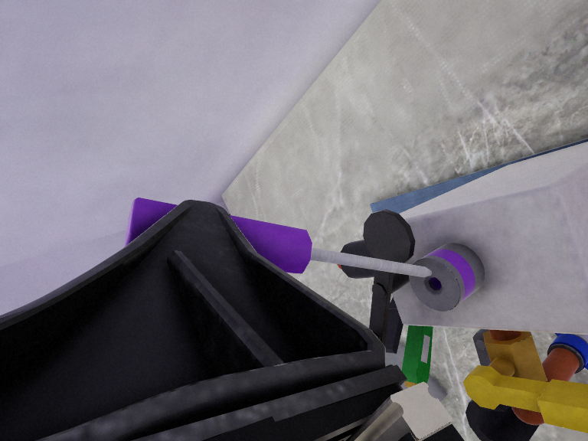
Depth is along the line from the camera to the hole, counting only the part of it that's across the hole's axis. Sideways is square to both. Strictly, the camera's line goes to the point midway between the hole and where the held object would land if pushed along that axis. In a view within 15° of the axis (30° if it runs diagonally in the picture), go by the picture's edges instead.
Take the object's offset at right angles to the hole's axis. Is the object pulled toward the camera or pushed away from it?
pulled
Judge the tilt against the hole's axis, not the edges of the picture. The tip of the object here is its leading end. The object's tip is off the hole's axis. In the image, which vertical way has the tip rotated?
Down
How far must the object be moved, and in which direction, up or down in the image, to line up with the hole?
5 mm down
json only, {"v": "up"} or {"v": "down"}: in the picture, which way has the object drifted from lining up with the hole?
{"v": "up"}
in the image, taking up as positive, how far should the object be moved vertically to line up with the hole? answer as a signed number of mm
-5 mm
